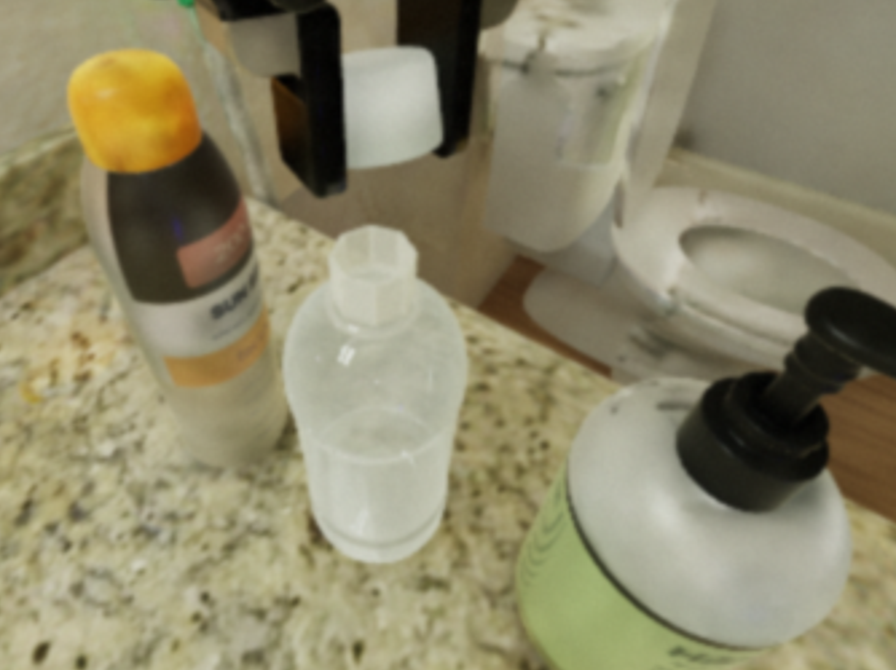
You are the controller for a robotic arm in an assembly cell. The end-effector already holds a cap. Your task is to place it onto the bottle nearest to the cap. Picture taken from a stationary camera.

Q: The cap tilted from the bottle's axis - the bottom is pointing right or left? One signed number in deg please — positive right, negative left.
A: +7
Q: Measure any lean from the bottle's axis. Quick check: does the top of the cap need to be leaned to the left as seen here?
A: No.
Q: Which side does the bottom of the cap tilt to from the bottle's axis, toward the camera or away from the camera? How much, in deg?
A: toward, 17 degrees
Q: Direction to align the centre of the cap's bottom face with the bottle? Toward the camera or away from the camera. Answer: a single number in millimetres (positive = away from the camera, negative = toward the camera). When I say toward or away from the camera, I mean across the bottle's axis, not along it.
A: -0.3
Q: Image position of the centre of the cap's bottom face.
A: (378, 146)
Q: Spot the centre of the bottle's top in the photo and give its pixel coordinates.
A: (372, 254)
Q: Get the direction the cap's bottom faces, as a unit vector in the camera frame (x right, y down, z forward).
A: [0.14, 0.88, 0.45]
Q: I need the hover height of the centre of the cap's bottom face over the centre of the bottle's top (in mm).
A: 33.7 mm
